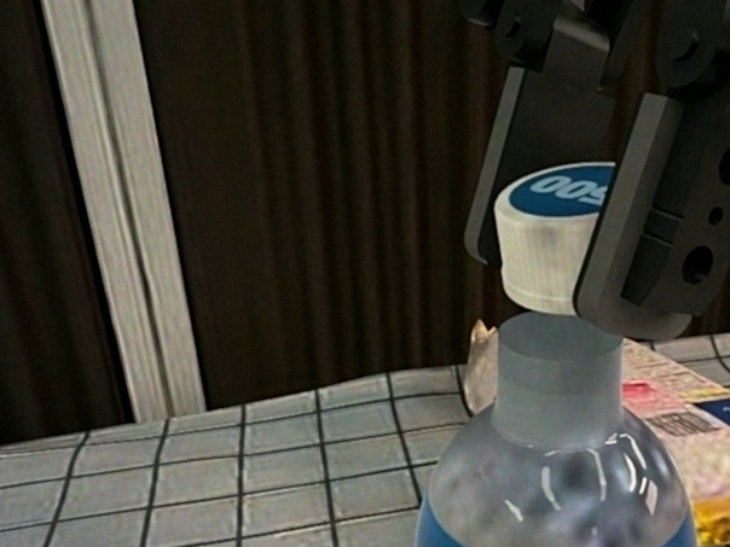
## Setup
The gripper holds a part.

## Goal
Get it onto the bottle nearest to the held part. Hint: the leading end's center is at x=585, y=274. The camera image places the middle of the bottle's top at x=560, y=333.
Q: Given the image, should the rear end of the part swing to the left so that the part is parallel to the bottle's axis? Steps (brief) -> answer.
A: Leading end at x=585, y=274
10 mm back along its center line: x=580, y=226
If it were straight, that would be at x=587, y=223
The difference has a component of 6.9 px to the left
At about 5.47 px/mm, that's 6.9 / 5.47 = 1.3 mm
Its rear end leans asin(1.3 / 10) = 7° that way, so its leading end points to the right
=> No

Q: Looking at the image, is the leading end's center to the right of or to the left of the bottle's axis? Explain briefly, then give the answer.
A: Leading end at x=585, y=274, bottle at x=560, y=333
Gap along the axis ≈ 13.3 mm
Pushed straight on, it lands at x=583, y=338
Its miss has a component of 22.6 px to the right
Scale that way ≈ 5.08 px/mm
Offset = 22.6 / 5.08 = 4.4 mm
=> Right

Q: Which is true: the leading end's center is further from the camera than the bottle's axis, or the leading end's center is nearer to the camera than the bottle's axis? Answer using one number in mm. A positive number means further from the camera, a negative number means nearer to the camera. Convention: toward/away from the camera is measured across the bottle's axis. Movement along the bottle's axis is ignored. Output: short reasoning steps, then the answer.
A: Leading end at x=585, y=274, bottle at x=560, y=333
Gap along the axis ≈ 13.3 mm
Pushed straight on, it lands at x=583, y=338
Its miss has a component of 3.8 px nearer to the camera
Scale that way ≈ 2.09 px/mm
Offset = 3.8 / 2.09 = 1.8 mm
=> -1.8

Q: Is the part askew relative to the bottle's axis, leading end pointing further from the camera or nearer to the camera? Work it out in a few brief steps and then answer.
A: If it were straight, the part would be seen about 70° from end-on
It's seen about 64° from end-on
Its rear end leans 70 - 64 = 6° nearer to the camera, so its leading end points further from the camera
=> Further
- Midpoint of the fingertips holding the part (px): x=574, y=260
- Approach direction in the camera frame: [0.02, 0.90, 0.43]
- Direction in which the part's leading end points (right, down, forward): [0.15, 0.85, 0.51]
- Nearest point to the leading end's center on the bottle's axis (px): x=562, y=270
